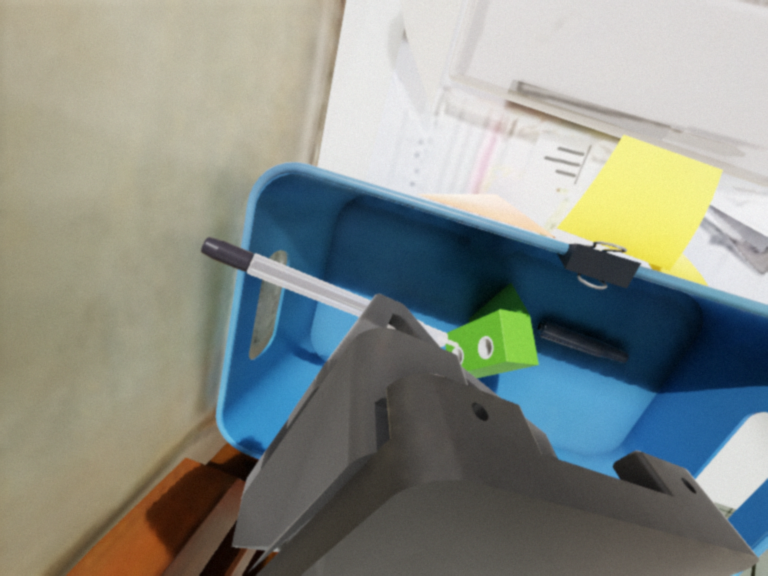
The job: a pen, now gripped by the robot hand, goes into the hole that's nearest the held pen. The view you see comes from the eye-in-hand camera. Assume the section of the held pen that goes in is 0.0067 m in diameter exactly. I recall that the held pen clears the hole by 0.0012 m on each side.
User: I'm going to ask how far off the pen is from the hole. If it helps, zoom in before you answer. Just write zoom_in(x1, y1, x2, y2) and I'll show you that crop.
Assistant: zoom_in(400, 310, 510, 420)
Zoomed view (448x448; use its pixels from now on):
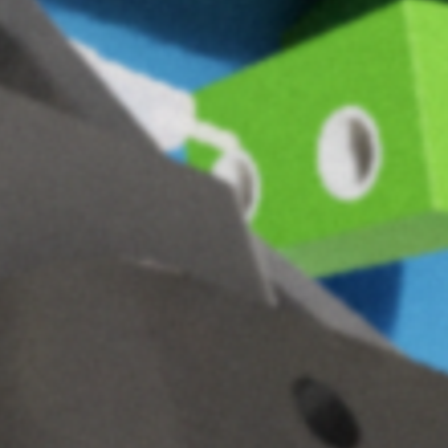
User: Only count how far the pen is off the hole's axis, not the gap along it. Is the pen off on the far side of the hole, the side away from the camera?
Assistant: No
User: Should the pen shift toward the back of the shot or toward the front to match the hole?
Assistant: Toward the back
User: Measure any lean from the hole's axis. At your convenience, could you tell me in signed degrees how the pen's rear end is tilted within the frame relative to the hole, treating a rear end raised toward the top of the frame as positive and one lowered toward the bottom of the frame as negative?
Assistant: +12°
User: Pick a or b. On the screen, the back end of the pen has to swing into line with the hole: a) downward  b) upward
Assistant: a
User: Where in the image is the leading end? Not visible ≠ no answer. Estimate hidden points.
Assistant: (236,145)
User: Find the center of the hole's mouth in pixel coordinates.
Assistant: (347,153)
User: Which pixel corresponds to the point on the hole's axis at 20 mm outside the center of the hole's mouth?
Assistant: (212,135)
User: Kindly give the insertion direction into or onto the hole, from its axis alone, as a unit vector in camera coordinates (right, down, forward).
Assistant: [0.91, 0.17, 0.38]
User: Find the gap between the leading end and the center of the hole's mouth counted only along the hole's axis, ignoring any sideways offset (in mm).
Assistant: 18.2
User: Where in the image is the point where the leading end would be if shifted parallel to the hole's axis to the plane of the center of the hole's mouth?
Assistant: (360,161)
